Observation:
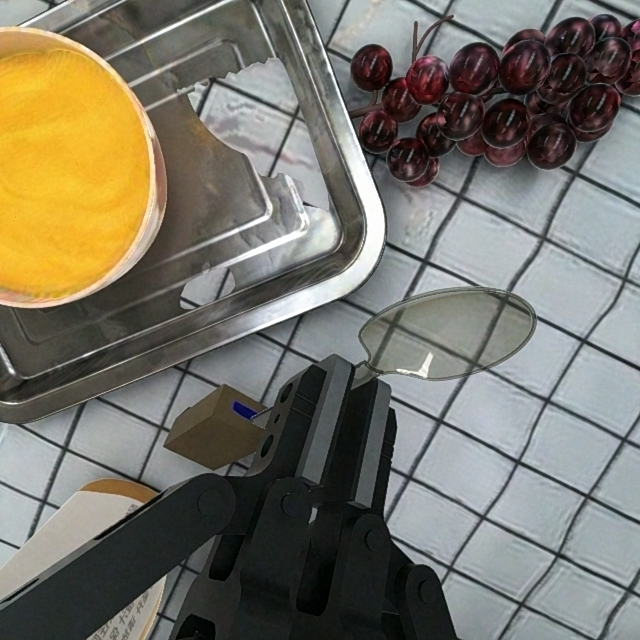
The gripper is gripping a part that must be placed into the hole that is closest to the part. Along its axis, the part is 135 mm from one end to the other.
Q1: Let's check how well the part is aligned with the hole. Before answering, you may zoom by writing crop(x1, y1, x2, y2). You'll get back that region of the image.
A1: crop(200, 370, 300, 470)
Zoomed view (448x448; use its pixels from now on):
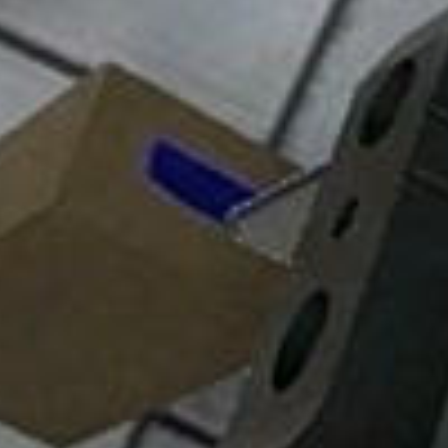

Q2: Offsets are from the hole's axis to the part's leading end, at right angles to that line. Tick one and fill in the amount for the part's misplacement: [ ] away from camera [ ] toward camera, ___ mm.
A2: Toward camera, 2.6 mm
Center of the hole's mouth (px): [207, 191]
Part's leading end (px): [259, 247]
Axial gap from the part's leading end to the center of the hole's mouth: 7.3 mm
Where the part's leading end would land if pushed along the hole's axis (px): [221, 267]
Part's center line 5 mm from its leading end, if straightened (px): [285, 233]
